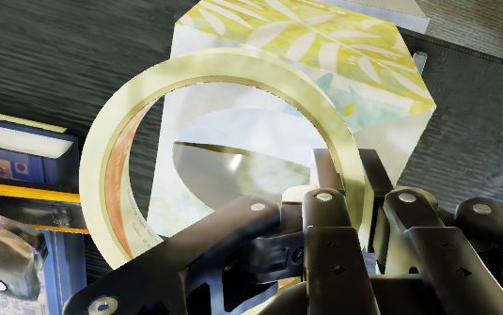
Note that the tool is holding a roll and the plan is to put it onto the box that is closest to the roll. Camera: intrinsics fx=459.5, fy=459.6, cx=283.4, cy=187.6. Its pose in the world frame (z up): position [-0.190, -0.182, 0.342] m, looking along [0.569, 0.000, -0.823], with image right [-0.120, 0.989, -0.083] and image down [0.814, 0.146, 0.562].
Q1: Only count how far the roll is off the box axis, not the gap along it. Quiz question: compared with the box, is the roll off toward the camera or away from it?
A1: Toward it
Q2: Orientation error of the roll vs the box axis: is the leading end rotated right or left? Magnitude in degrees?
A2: Left, 1°
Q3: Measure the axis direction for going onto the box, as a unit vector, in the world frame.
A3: [0.00, 0.00, -1.00]
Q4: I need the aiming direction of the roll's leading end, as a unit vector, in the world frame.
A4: [0.25, -0.05, -0.97]
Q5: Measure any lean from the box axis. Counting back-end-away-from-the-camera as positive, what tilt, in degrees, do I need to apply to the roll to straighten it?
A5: 15 degrees
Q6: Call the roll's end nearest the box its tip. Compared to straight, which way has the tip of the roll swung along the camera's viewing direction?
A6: Away from the camera
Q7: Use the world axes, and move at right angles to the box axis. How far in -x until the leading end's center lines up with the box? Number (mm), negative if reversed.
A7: -22.4
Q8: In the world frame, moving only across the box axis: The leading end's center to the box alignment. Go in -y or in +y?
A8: +y
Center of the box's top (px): (272, 176)
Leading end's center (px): (230, 176)
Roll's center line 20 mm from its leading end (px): (223, 195)
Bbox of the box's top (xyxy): [143, 24, 437, 285]
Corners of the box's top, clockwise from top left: (174, 24), (437, 107), (342, 285), (143, 230)
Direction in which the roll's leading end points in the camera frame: [0.00, -0.35, 0.94]
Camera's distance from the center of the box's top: 21.8 cm
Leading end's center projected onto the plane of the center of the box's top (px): (245, 130)
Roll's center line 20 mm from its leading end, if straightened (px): (219, 208)
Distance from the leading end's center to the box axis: 26.8 mm
